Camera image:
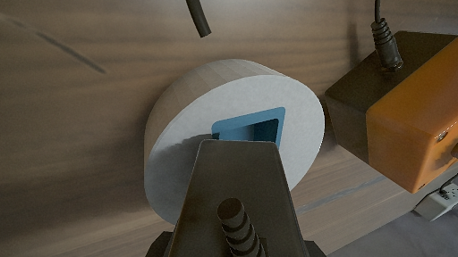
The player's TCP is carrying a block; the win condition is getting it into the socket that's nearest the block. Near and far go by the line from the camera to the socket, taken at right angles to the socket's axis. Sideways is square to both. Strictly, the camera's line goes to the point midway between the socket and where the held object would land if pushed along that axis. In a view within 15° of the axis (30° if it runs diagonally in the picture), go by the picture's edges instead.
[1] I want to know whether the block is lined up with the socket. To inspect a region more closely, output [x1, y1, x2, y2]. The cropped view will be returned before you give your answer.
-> [110, 37, 330, 257]
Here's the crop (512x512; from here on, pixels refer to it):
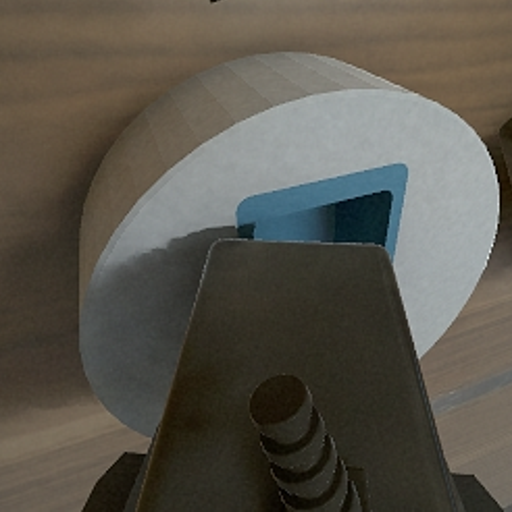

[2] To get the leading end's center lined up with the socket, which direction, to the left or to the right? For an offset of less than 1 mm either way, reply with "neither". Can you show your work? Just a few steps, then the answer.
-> Leading end at [294, 345], socket at [322, 309]
Gap along the axis ≈ 9.2 mm
Pushed straight in, it lands at [277, 314]
Its miss has a component of 40.7 px to the left
Scale that way ≈ 4.45 px/mm
Offset = 40.7 / 4.45 = 9.1 mm
Answer: Right

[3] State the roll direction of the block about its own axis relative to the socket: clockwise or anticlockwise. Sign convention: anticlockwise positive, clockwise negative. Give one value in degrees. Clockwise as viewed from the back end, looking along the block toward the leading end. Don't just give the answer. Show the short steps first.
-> Across its leading end, its midline runs from [223, 342] to [365, 349]
Matched to the socket, that would run from [223, 344] to [366, 347]
So it's rolled about 2° clockwise
Answer: -2

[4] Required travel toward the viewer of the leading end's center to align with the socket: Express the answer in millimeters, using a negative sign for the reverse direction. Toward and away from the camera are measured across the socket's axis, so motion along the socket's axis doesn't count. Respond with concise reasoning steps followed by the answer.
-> Leading end at [294, 345], socket at [322, 309]
Gap along the axis ≈ 9.2 mm
Pushed straight in, it lands at [277, 314]
Its miss has a component of 20.1 px toward the viewer
Scale that way ≈ 2.81 px/mm
Offset = 20.1 / 2.81 = 7.2 mm
Answer: -7.2

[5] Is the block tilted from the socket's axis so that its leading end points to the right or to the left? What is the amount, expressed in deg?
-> Right, 23 deg

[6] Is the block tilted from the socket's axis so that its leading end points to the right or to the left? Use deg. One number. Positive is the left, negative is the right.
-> -23
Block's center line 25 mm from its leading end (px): [292, 483]
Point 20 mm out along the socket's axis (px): [369, 381]
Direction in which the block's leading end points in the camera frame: [0.05, -0.57, 0.82]
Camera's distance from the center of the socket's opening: 9.8 cm
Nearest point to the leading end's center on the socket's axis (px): [341, 339]
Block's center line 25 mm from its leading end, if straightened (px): [359, 468]
